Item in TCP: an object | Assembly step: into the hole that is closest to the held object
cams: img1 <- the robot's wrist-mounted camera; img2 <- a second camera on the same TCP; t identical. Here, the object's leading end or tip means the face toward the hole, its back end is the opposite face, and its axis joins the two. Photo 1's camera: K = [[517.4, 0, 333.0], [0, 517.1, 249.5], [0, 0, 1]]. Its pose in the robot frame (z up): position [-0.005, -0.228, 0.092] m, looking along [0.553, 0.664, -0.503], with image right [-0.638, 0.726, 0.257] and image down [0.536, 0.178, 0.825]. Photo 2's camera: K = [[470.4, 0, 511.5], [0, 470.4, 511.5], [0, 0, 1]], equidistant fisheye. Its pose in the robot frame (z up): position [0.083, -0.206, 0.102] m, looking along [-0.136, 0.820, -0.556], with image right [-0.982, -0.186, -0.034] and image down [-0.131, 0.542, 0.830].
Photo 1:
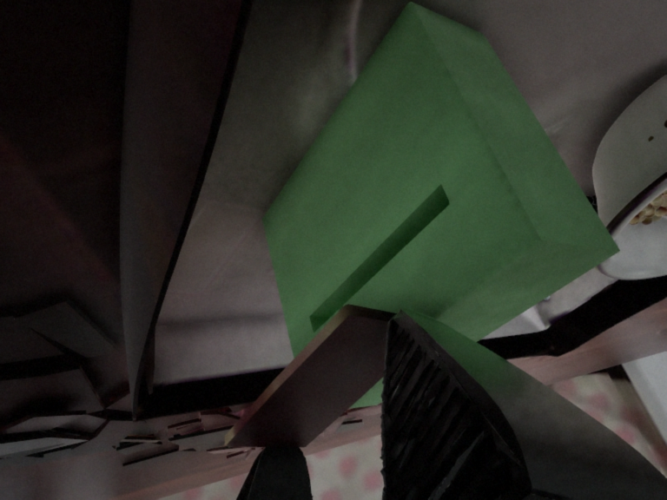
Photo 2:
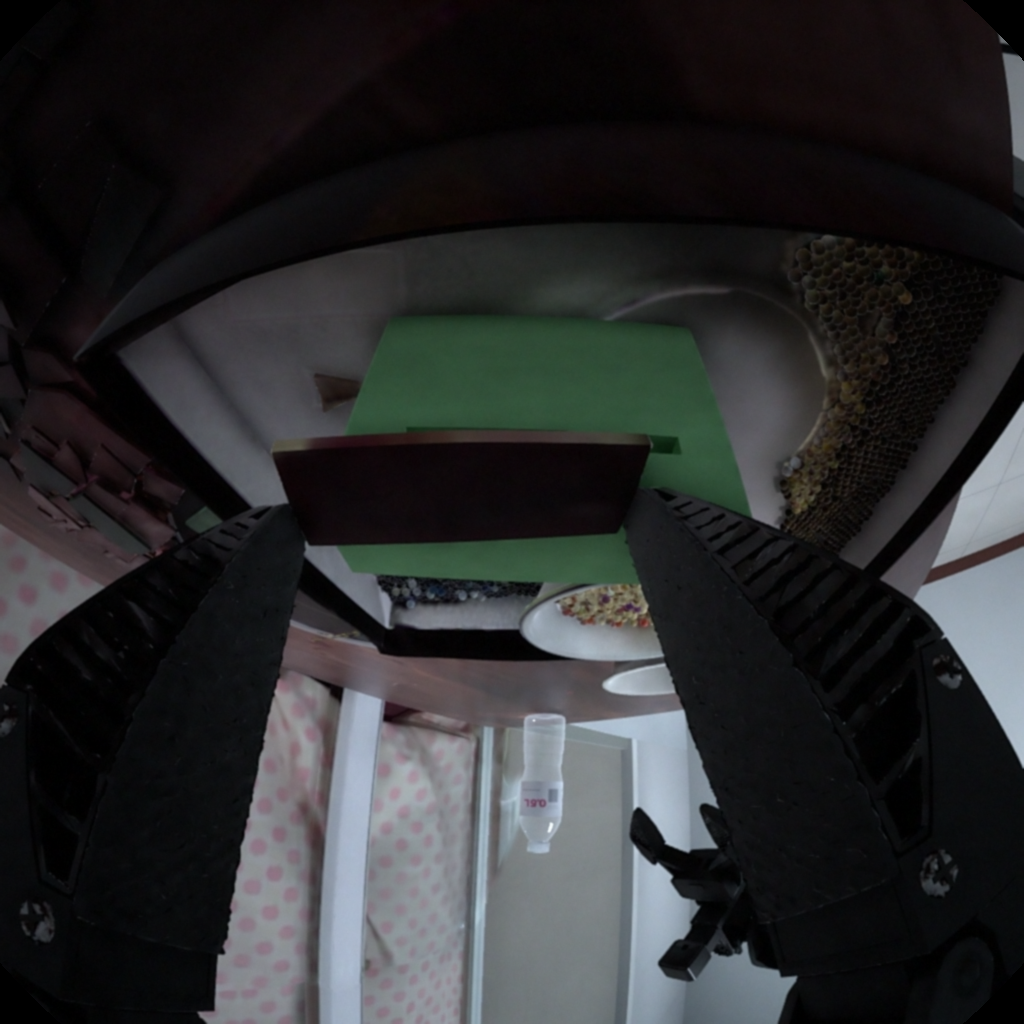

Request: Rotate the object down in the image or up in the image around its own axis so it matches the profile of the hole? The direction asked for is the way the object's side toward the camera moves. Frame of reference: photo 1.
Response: Down
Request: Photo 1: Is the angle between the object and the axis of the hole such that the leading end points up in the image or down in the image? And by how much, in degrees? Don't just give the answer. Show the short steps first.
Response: Leading end at [361, 393]
20 mm back along its center line: [290, 386]
If it were straight, that would be at [290, 399]
The difference has a component of 12.9 px up in the image
At about 4.55 px/mm, that's 12.9 / 4.55 = 2.8 mm
Its back end leans asin(2.8 / 20) = 8° that way, so its leading end points down in the image
=> 8° down
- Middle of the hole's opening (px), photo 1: [367, 269]
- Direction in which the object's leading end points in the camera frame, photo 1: [0.83, 0.21, 0.52]
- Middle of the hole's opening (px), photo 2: [543, 438]
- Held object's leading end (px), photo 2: [462, 538]
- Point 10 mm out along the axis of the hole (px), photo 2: [545, 405]
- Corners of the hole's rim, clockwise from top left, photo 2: [405, 426], [678, 436], [682, 455], [400, 444]
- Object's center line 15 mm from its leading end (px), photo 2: [460, 480]
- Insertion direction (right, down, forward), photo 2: [0.00, 0.56, 0.83]
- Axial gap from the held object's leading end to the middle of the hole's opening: 1.7 mm
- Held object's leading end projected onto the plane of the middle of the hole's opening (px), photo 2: [462, 543]
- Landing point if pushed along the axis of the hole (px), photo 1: [366, 392]
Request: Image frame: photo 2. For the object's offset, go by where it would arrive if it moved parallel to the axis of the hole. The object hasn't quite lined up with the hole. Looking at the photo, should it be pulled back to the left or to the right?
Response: It should be pulled back to the right.
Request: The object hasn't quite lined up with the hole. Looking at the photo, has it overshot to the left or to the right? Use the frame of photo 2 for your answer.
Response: It has overshot to the left.
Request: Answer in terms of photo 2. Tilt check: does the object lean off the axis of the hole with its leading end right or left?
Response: Left
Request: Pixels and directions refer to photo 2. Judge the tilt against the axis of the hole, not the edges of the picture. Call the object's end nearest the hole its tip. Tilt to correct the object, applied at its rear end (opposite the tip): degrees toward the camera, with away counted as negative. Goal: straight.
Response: 7°
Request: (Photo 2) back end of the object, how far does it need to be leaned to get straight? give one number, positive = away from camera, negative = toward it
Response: -7°
